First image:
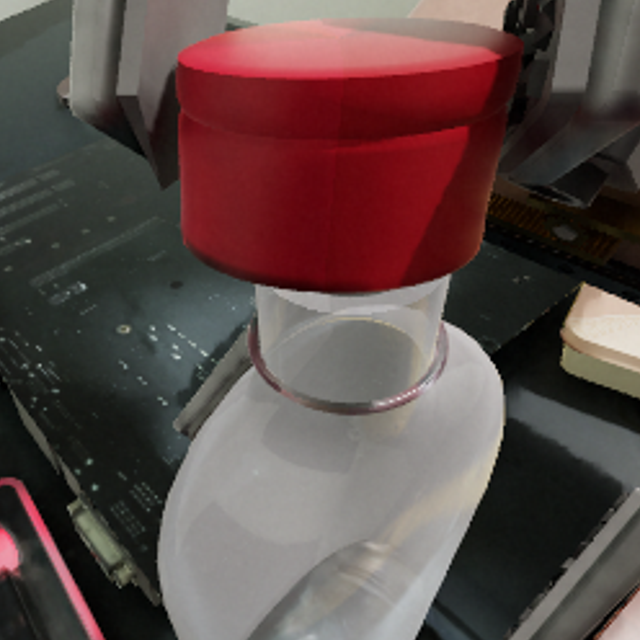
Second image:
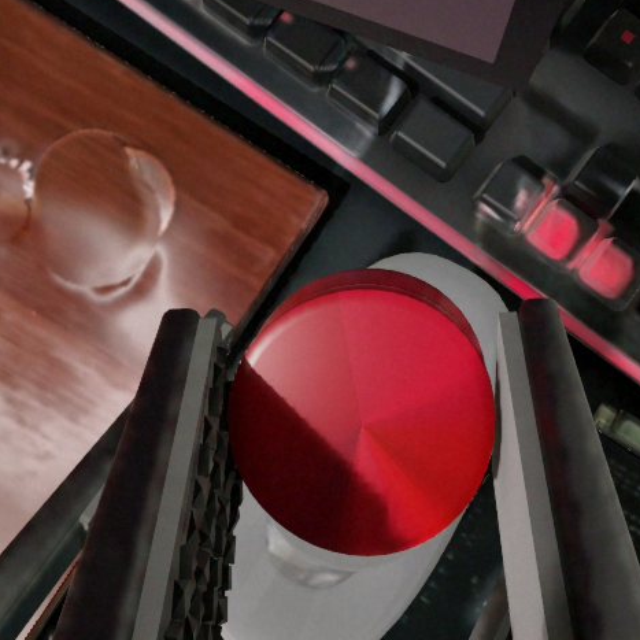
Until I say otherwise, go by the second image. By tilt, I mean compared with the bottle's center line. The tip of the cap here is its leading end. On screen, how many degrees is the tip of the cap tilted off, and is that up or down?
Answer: 14°, up

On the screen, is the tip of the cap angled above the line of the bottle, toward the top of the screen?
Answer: Yes

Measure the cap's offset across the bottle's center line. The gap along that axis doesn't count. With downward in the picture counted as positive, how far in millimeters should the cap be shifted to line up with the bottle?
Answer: +11 mm

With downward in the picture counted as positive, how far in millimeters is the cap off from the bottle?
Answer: -11 mm

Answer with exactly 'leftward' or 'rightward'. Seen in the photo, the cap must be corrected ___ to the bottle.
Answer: leftward
